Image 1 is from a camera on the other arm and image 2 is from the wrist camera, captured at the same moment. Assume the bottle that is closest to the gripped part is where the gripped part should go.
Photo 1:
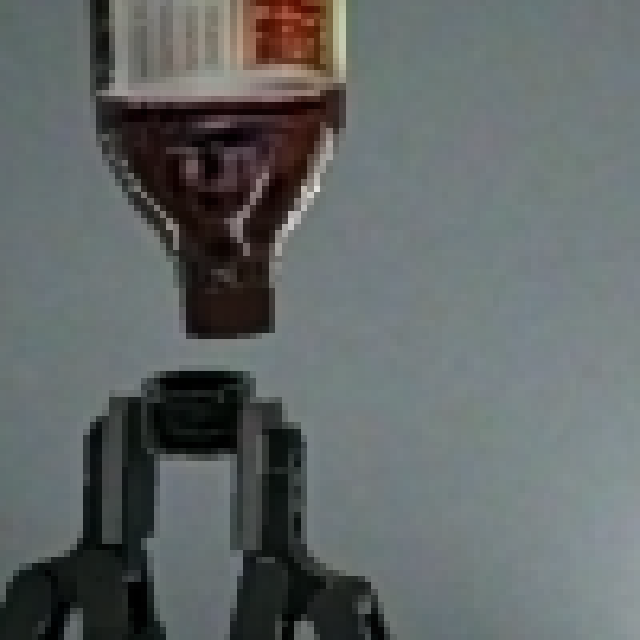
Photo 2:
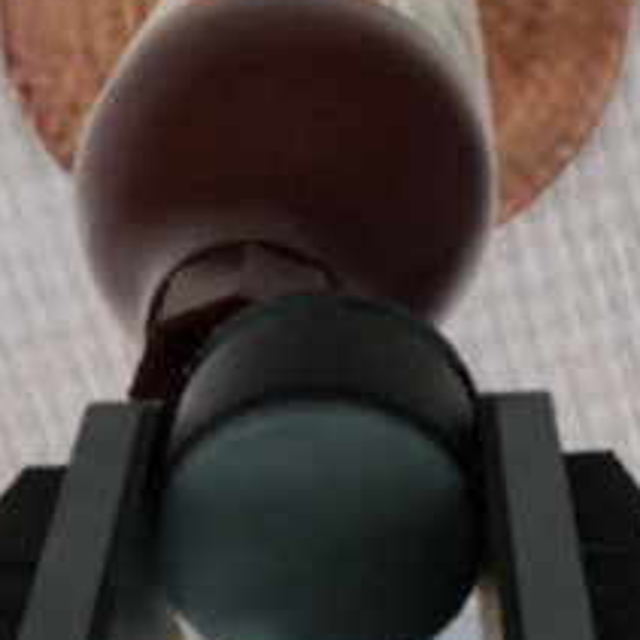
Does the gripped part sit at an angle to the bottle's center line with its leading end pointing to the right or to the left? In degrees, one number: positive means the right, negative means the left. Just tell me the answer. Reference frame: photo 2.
-0.9

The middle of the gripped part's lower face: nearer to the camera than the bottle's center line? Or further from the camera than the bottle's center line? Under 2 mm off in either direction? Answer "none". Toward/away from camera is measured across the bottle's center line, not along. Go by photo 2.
Nearer

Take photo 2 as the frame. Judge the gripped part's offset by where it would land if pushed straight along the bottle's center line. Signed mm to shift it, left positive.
9.6 mm

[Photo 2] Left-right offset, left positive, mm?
-9.6 mm

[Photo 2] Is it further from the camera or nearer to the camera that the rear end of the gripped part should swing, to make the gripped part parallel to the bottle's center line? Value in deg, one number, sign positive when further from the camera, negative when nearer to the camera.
-0.8
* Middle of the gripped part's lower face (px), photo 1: (197, 381)
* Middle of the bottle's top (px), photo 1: (228, 330)
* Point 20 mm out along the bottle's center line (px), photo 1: (232, 408)
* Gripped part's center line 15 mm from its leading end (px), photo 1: (199, 437)
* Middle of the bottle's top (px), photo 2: (238, 393)
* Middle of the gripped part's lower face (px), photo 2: (328, 427)
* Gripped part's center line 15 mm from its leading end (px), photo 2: (319, 526)
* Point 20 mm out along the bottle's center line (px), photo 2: (211, 506)
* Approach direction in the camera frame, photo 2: [0.01, -0.25, 0.97]
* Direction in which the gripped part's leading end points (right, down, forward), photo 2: [-0.01, -0.27, 0.96]
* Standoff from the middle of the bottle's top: 14.3 mm
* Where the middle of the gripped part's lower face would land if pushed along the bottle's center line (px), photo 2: (336, 353)
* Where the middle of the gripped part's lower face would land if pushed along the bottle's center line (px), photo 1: (194, 326)

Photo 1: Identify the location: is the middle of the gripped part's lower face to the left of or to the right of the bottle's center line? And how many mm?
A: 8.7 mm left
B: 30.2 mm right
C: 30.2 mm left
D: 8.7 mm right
A

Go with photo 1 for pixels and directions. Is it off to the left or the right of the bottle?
left
